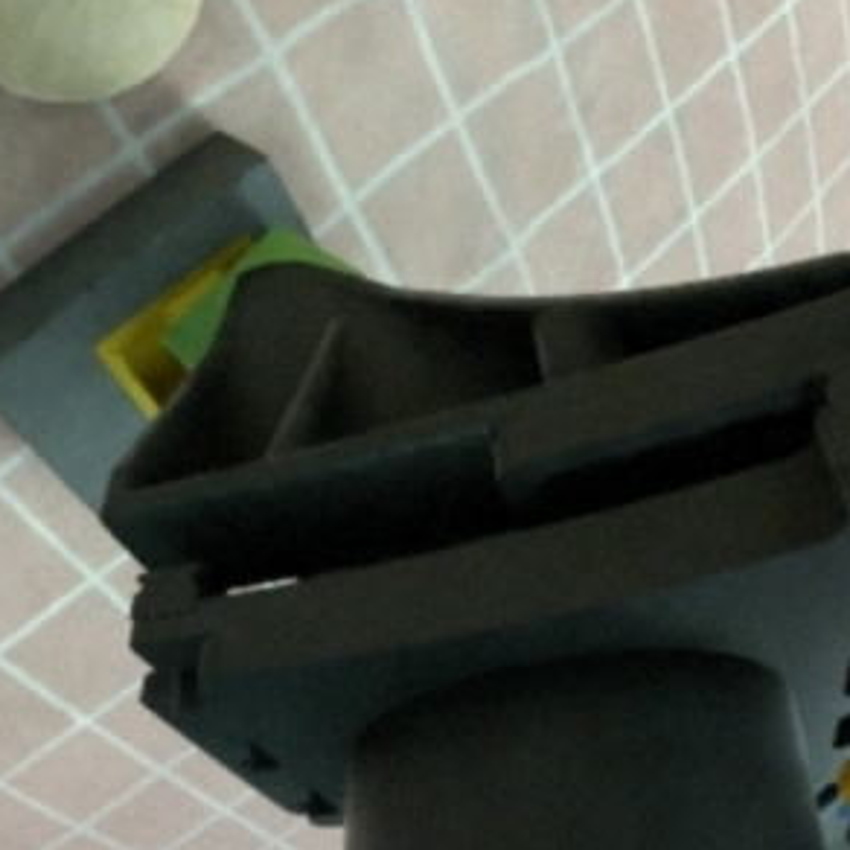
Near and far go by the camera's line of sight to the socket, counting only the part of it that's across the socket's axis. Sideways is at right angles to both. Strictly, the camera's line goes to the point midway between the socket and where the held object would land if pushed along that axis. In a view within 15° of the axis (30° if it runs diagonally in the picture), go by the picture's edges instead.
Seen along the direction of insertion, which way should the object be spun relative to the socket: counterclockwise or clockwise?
It should be spun clockwise.
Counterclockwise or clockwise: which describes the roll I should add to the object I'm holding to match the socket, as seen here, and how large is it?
Clockwise, 8°.
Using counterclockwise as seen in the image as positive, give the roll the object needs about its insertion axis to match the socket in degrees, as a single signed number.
-8
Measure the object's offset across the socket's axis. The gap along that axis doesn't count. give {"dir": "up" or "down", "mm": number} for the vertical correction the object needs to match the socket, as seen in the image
{"dir": "down", "mm": 11.2}
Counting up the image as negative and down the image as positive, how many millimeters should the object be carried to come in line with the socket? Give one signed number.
+11.2 mm
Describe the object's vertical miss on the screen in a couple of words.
Too far up
